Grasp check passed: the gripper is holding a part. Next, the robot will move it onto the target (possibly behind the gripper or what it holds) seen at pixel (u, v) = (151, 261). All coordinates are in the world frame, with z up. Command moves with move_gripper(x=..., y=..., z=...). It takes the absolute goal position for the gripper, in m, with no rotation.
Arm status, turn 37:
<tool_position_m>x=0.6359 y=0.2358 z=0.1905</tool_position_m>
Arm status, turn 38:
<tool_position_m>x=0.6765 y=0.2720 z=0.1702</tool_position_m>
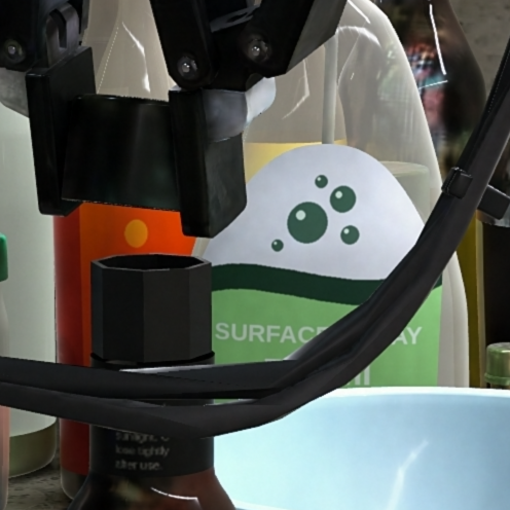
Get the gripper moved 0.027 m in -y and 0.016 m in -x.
move_gripper(x=0.6605, y=0.2450, z=0.1702)
